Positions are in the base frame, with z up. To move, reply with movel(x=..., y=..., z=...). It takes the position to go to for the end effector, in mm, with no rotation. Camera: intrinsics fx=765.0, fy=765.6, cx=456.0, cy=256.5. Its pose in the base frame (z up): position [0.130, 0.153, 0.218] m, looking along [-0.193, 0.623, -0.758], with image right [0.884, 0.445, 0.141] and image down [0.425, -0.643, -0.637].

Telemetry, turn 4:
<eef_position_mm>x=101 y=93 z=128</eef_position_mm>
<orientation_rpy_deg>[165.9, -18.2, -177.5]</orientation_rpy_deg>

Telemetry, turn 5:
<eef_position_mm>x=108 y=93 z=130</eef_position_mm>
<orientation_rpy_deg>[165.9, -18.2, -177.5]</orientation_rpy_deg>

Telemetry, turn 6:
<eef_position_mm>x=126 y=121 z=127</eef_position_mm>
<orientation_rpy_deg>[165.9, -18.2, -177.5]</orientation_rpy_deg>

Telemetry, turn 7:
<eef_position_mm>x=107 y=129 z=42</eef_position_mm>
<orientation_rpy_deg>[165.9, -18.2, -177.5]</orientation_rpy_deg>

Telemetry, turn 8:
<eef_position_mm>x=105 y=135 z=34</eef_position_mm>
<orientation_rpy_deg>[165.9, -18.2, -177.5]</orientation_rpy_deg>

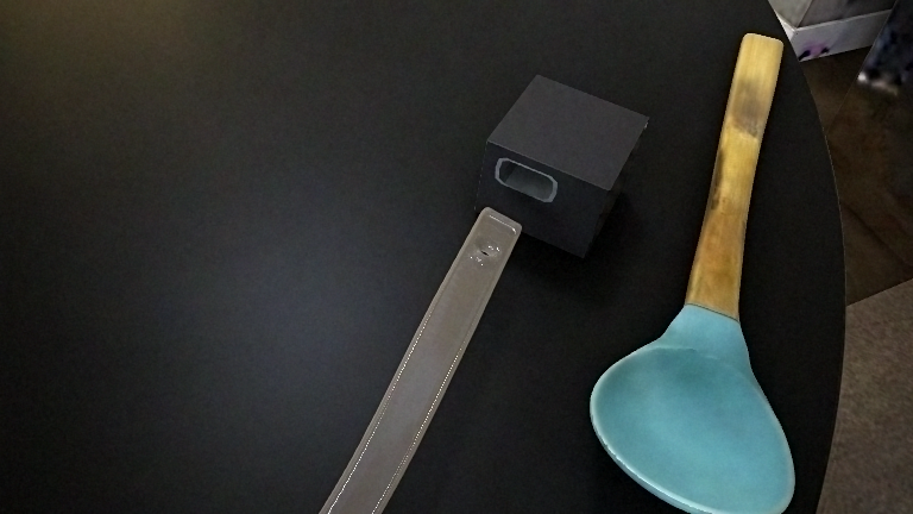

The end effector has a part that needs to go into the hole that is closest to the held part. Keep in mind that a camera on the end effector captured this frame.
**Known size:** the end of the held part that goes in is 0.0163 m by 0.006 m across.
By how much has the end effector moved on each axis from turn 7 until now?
x=-2 y=6 z=-8
